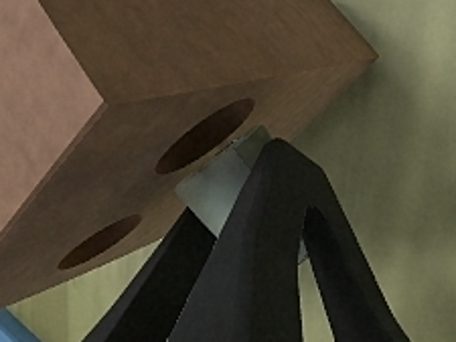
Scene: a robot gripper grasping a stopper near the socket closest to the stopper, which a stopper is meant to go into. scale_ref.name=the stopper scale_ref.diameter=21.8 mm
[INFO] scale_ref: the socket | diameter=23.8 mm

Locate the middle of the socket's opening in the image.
(205, 137)
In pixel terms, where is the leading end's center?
(216, 154)
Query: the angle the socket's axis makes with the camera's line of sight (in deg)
76
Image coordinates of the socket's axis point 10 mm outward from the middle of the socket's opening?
(236, 178)
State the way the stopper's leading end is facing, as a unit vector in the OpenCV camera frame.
[-0.61, -0.78, 0.10]
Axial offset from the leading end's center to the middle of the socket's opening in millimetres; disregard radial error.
3.5 mm
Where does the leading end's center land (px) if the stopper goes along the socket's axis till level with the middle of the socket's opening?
(206, 140)
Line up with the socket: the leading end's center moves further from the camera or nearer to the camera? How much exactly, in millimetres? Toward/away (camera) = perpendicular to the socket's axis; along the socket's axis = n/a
2.2 mm nearer
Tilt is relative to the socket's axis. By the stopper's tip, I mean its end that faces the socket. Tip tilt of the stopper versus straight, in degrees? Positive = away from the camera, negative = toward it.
-14°
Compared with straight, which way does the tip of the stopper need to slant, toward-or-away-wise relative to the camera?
Away from the camera
